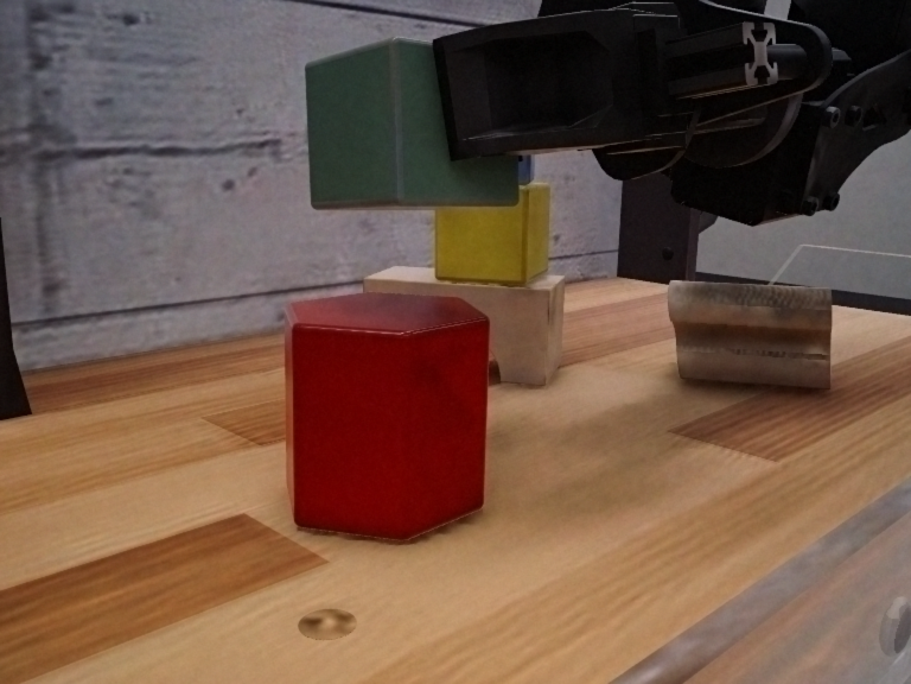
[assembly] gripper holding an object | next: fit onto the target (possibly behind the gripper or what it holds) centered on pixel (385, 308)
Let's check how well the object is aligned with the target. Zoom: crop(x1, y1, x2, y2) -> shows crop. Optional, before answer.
crop(190, 0, 690, 500)
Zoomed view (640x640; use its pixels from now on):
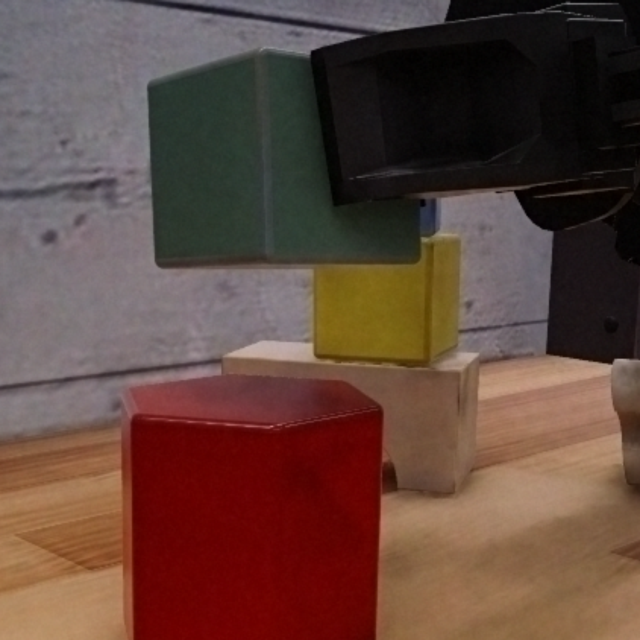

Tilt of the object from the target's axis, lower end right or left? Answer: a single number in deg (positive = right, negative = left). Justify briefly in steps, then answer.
Lower end at (286, 267)
20 mm back along its center line: (283, 130)
If it were straight, that would be at (287, 129)
The difference has a component of 3.5 px left
At about 6.81 px/mm, that's 3.5 / 6.81 = 0.5 mm
Its upper end leans asin(0.5 / 20) = 1° that way, so its lower end points right
=> 1

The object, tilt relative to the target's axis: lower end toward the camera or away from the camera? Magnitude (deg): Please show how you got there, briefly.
If it were straight, the object would be seen about 86° from end-on
It's seen about 91° from end-on
Its upper end leans 91 - 86 = 5° away from the camera, so its lower end points toward the camera
=> Toward, 5°

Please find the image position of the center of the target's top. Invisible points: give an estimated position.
(250, 395)

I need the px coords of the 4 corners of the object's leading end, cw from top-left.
(151, 269), (266, 264), (424, 265), (302, 269)

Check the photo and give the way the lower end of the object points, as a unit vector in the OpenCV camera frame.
[0.01, 0.99, 0.13]

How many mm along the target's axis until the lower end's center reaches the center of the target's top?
19.8 mm

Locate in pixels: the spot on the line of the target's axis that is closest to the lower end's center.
(250, 266)

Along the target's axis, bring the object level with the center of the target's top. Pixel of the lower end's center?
(285, 396)
